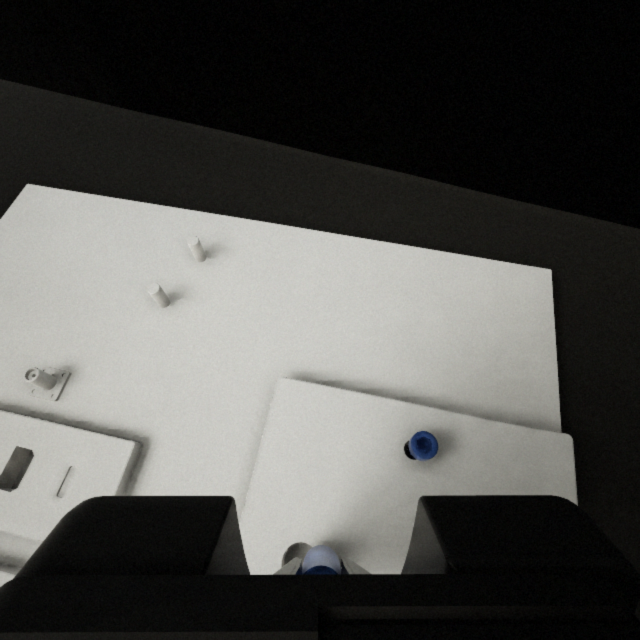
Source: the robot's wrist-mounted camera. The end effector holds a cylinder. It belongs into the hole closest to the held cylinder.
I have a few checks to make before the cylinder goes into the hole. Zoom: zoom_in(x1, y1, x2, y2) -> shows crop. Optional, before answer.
zoom_in(260, 470, 410, 620)
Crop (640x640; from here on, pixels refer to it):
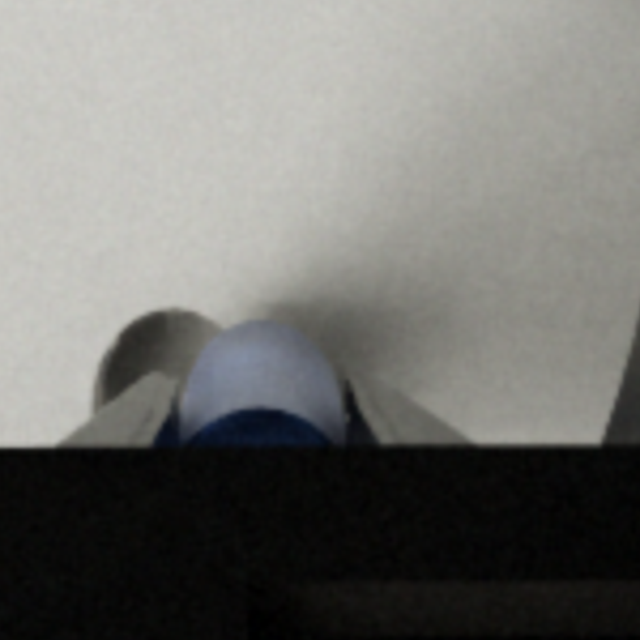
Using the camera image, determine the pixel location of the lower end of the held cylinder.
[263, 408]
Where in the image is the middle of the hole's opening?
[172, 403]
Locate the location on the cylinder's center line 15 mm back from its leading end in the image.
[263, 438]
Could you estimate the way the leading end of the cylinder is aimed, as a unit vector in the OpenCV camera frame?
[0.01, 0.40, 0.92]
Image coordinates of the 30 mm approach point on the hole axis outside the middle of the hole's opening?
[152, 442]
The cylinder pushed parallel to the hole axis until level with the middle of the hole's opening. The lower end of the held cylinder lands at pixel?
[263, 404]
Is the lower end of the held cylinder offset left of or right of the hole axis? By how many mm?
right, 9.3 mm
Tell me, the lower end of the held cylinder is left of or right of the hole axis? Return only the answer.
right
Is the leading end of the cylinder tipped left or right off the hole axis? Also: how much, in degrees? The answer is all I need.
0 degrees
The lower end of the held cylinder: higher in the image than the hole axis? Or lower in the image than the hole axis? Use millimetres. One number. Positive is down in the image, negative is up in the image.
0.1
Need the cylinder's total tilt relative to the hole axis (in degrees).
3 degrees
